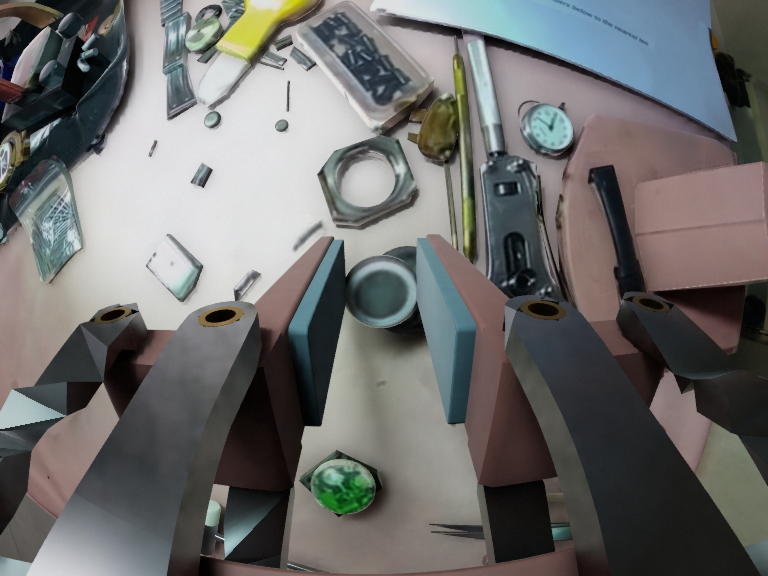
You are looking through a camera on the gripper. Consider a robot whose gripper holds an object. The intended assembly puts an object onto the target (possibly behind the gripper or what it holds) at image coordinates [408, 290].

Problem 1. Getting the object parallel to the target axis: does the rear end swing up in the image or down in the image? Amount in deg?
Unclear from this view: somewhere between 42° up and 13° up. I'd look again from closer, or from another side.
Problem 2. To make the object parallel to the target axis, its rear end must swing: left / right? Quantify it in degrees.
Can't tell exactly from this view: probably between 19° left and 10° right. I'd look again from closer, or from another side.
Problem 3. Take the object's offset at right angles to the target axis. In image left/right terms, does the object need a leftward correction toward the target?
No
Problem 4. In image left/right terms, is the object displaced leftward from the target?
Yes
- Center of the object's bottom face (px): x=381, y=291
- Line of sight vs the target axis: 4°
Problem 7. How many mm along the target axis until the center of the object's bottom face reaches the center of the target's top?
Hard to tell when looking along the axis: roughly 13 to 28 mm. A side view would settle it.
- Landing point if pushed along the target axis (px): x=381, y=291
